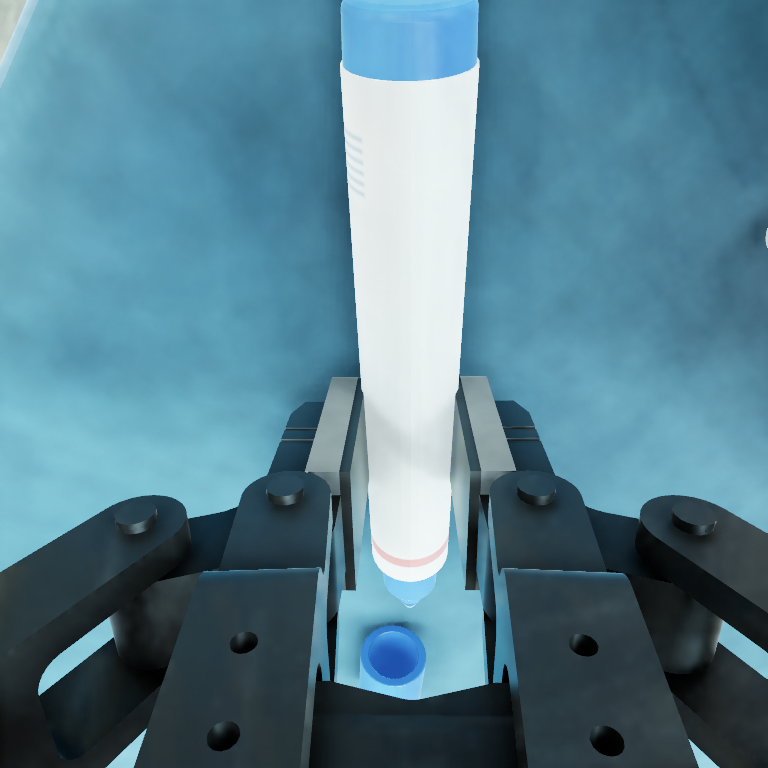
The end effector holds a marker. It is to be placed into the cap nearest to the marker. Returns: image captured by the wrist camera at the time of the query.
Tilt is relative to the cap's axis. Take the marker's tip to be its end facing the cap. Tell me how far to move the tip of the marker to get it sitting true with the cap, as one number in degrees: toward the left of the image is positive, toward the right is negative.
3.8°
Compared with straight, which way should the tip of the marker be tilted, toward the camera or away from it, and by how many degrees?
Toward the camera, 4.5°
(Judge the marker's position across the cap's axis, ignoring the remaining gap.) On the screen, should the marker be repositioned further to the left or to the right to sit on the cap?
It should be repositioned further to the left.
